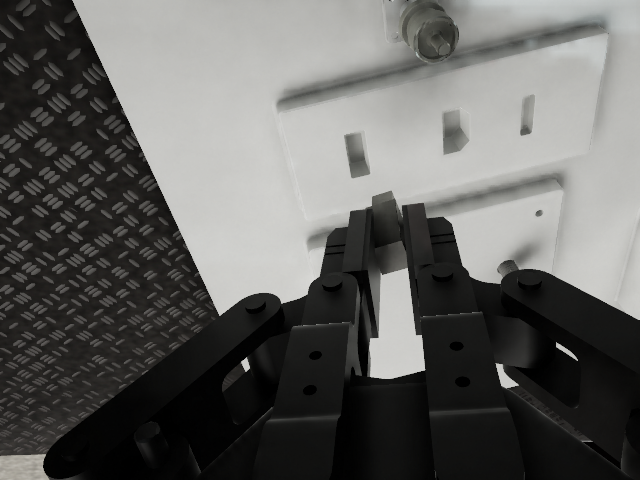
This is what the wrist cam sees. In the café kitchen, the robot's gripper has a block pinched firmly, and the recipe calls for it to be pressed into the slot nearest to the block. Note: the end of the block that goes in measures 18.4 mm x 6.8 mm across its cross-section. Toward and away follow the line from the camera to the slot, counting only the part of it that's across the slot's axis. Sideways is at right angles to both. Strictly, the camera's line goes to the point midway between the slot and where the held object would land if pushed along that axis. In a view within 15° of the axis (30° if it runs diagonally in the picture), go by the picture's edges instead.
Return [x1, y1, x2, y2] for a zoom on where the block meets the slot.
[250, 110, 500, 360]
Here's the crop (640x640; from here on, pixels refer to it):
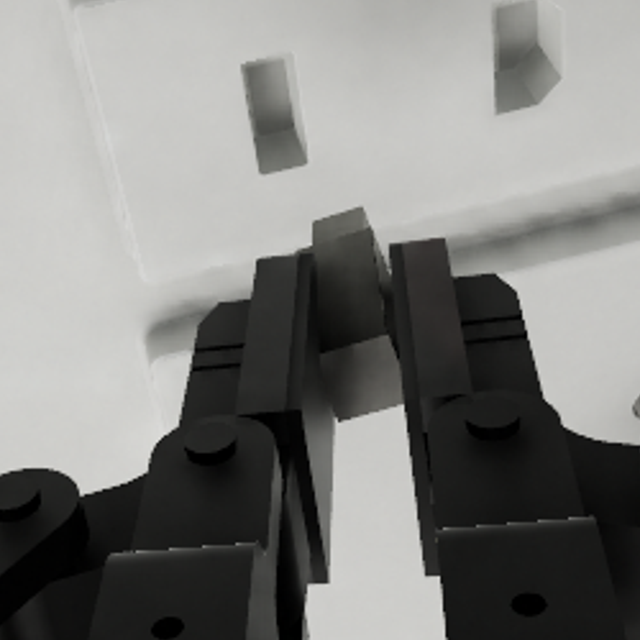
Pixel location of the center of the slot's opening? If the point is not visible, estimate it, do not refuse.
[276, 116]
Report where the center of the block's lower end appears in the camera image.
[360, 272]
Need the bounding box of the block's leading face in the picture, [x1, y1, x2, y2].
[312, 205, 407, 336]
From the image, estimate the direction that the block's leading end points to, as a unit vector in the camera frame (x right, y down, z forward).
[0.10, -0.52, 0.85]
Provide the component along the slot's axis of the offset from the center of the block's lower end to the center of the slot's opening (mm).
30.6 mm
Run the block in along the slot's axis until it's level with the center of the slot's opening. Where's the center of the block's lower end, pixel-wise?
[308, 144]
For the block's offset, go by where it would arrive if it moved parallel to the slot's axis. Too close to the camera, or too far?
Too far.
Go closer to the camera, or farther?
Closer.
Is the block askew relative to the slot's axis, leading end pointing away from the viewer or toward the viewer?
away
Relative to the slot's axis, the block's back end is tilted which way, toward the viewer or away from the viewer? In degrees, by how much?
toward, 14 degrees
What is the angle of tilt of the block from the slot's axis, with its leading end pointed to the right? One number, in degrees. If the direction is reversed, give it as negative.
10
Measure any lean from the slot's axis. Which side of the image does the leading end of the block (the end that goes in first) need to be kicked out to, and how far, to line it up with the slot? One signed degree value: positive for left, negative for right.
10°
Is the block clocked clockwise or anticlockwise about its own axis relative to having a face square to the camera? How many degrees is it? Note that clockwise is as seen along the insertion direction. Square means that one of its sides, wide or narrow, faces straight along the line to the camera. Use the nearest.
anticlockwise, 18 degrees
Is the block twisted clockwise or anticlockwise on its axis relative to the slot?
anticlockwise
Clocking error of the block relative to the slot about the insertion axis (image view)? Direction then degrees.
CCW 12 deg
